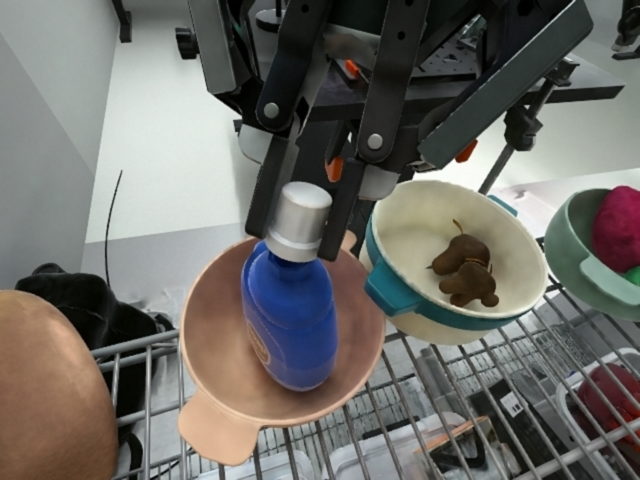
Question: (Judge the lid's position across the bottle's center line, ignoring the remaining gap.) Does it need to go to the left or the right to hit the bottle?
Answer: left

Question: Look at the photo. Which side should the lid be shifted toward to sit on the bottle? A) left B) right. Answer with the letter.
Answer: A

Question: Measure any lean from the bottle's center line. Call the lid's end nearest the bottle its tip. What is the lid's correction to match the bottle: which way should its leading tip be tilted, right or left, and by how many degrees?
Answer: Right, 13 degrees

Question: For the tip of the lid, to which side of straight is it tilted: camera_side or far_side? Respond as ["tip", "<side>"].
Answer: ["tip", "camera_side"]

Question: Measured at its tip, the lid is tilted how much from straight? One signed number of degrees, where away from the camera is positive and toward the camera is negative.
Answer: -16°
